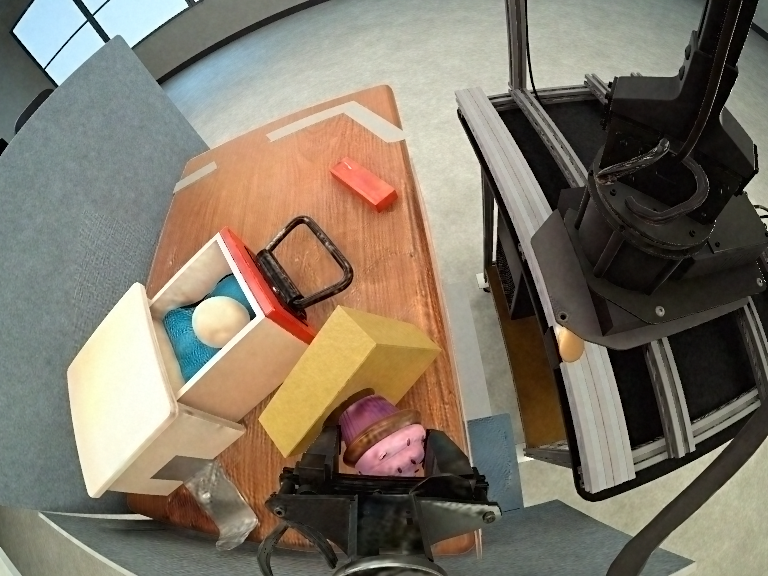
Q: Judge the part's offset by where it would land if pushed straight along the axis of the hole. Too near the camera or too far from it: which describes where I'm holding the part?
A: Too far from it.
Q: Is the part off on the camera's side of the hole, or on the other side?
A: the other side
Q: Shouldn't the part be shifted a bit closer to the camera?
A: Yes
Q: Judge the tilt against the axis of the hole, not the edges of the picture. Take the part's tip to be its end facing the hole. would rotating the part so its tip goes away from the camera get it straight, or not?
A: no
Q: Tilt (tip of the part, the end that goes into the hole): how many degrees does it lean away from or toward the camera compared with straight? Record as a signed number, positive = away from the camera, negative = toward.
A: 3°
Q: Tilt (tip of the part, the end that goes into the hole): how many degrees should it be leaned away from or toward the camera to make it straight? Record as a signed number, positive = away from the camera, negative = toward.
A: -3°
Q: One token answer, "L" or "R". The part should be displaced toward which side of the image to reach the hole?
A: L
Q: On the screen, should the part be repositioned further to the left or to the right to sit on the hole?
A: It should be repositioned further to the left.
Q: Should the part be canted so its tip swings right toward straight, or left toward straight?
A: Left
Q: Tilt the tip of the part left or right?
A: Left
